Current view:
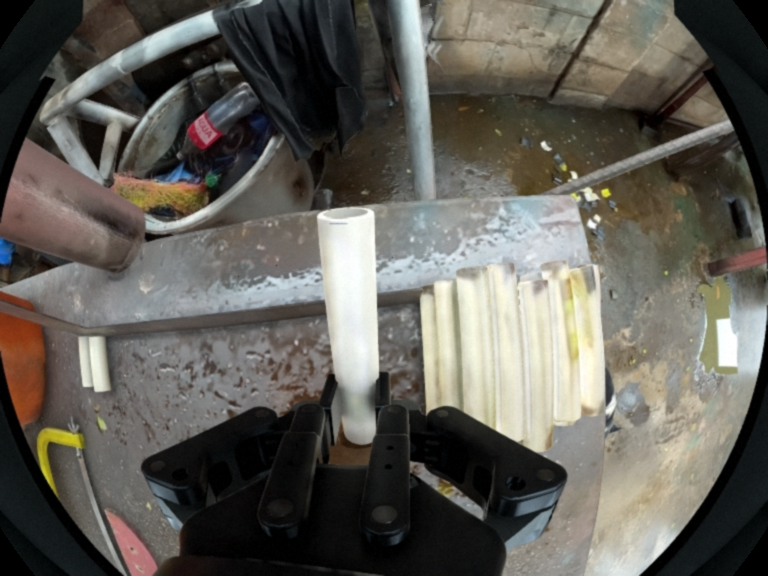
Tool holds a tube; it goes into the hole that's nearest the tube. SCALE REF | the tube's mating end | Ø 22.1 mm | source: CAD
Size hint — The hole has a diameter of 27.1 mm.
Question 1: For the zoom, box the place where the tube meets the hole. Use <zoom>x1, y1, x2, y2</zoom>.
<zoom>290, 300, 490, 500</zoom>
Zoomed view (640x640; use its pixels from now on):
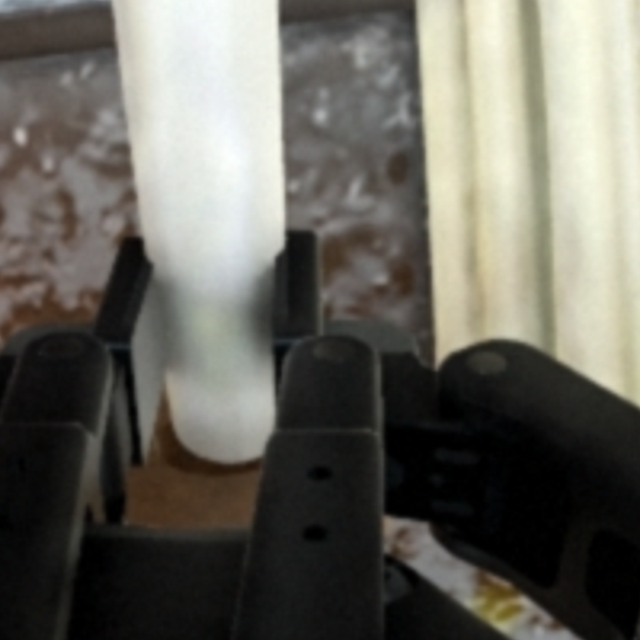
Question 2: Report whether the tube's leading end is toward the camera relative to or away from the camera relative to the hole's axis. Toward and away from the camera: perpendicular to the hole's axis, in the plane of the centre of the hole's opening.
toward
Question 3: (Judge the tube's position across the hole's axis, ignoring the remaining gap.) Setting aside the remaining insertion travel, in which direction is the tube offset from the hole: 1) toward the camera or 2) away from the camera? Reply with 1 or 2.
1
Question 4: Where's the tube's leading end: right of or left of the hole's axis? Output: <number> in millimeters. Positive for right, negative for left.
2
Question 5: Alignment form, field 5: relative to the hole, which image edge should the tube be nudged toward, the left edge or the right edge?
Left edge
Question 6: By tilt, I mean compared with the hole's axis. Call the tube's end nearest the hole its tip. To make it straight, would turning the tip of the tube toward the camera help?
Yes
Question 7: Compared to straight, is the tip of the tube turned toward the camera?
No
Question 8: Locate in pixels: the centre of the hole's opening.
(224, 438)
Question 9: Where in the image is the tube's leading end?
(232, 417)
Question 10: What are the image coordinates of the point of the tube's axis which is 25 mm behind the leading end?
(223, 328)
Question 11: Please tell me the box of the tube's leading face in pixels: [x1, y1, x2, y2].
[172, 374, 291, 464]
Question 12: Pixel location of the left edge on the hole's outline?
(154, 443)
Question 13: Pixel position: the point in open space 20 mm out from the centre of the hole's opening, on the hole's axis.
(215, 349)
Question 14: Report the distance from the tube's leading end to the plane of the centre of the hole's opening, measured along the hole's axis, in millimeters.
8 mm
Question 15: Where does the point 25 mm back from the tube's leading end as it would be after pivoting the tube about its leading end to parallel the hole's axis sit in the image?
(221, 298)
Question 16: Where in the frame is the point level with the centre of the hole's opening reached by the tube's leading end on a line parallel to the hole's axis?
(235, 451)
